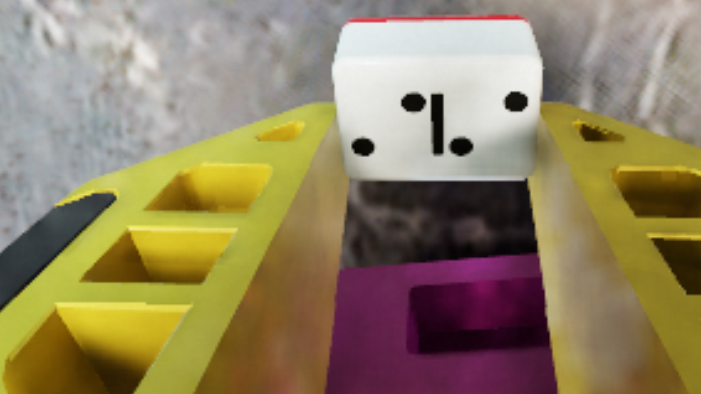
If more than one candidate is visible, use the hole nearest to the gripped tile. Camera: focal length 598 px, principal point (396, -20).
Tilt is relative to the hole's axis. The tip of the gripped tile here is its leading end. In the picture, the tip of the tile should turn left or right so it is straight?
right

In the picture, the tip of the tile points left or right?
left

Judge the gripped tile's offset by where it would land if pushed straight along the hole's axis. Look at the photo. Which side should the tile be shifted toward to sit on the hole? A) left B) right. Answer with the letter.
B

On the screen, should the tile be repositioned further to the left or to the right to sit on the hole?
It should be repositioned further to the right.

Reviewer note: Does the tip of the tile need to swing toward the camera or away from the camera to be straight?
The tip needs to swing 3° toward the camera.
